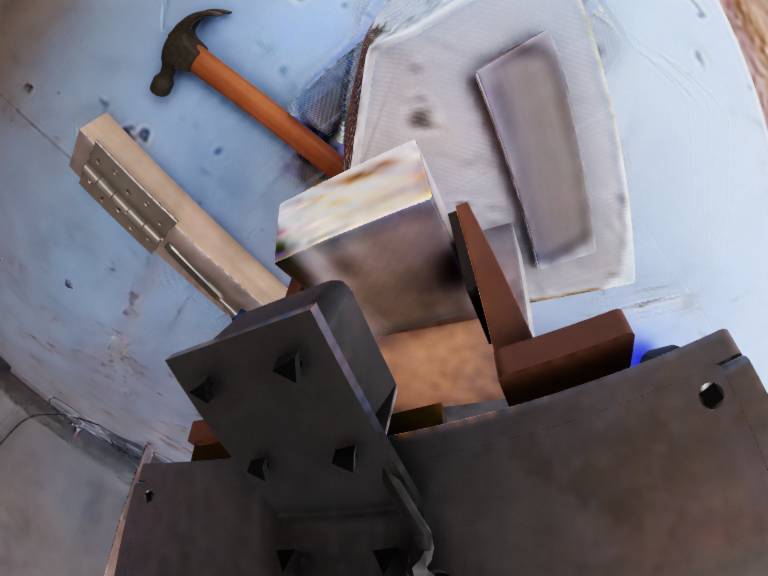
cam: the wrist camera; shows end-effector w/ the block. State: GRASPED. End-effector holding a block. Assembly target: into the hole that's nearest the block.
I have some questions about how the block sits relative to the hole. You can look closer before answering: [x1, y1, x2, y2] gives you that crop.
[260, 130, 580, 450]
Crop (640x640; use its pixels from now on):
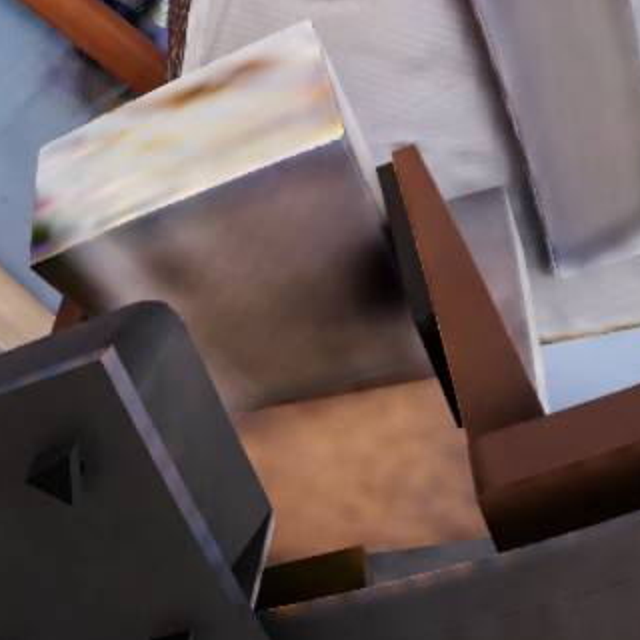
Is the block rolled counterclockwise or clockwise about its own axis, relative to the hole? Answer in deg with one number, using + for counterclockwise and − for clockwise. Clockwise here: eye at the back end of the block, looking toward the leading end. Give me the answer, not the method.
9
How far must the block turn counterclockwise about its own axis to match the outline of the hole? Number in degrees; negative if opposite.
-9
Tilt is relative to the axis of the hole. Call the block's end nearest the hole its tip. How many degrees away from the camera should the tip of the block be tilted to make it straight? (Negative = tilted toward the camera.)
-18°
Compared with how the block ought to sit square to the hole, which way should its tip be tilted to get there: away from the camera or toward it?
Toward it
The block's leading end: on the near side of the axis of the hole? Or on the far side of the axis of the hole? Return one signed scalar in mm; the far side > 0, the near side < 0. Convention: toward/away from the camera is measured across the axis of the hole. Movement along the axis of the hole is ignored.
-2
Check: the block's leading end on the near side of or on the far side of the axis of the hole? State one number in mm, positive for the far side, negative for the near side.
-2
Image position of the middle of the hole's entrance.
[333, 345]
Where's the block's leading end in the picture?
[317, 341]
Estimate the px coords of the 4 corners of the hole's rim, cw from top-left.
[235, 322], [451, 268], [457, 372], [211, 422]
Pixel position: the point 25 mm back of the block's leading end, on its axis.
[273, 281]
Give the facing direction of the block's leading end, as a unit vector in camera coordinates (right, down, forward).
[0.40, 0.47, 0.79]
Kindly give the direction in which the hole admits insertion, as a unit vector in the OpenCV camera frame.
[0.44, 0.70, 0.57]
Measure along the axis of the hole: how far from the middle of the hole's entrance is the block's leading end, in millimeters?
5 mm
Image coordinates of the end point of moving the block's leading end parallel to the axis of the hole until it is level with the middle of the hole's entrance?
[325, 355]
